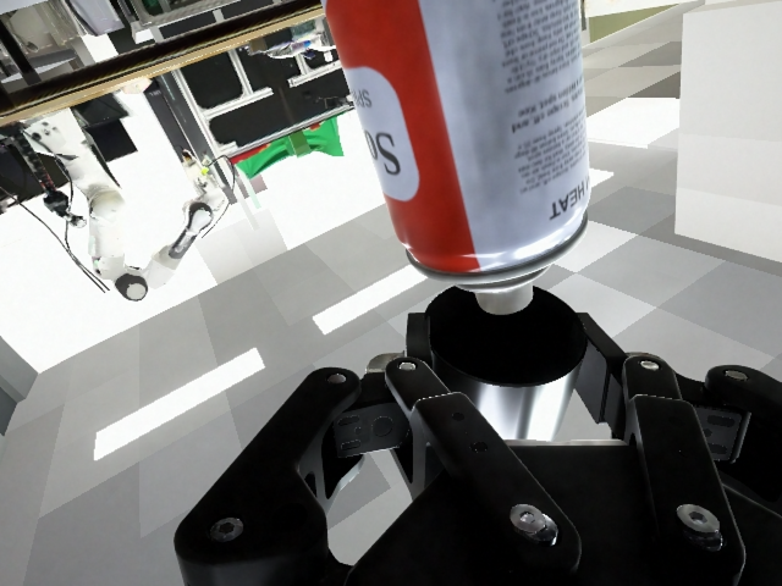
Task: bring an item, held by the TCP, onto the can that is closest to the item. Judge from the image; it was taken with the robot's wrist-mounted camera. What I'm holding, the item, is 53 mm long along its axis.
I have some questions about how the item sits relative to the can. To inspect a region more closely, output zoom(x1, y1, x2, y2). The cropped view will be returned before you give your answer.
zoom(370, 250, 590, 470)
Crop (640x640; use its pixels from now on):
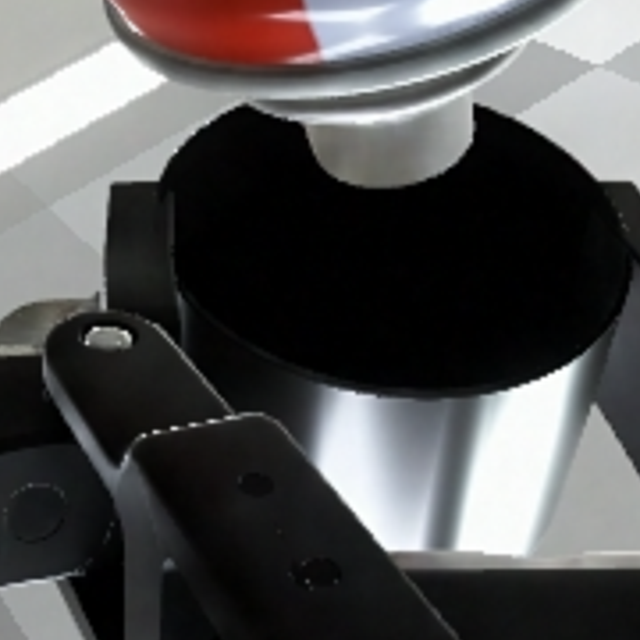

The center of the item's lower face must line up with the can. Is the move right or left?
Right

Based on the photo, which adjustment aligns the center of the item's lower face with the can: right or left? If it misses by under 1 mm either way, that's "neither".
Right

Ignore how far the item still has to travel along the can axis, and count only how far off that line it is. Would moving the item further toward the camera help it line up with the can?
Yes

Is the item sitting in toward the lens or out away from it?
out

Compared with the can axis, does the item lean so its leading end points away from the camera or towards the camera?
Towards

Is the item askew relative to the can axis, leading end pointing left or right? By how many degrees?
15 degrees right

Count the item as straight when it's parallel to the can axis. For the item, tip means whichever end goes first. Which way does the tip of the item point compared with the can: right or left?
Right

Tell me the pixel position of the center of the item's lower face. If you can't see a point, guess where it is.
[385, 217]

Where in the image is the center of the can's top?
[394, 143]

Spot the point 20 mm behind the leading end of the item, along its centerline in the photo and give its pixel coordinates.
[366, 341]

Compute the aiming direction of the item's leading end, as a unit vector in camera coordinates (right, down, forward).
[-0.03, -0.80, -0.60]

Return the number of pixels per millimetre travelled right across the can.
9.6

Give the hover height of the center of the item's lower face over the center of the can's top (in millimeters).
11

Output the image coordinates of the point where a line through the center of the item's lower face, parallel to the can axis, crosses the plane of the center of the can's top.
[368, 136]

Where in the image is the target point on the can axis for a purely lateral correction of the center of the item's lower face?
[410, 225]
